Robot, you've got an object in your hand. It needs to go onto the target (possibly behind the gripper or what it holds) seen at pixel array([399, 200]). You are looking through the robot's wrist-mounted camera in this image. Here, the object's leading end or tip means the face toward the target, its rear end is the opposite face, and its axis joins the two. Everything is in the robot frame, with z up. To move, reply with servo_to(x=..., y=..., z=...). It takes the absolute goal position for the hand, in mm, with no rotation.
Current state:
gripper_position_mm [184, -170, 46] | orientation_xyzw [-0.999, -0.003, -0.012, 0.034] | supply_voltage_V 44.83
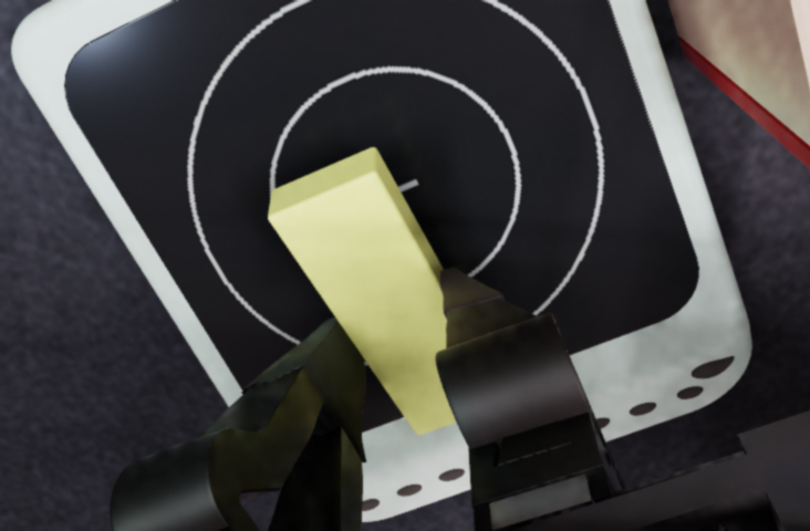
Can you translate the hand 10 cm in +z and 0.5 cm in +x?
servo_to(x=189, y=-170, z=146)
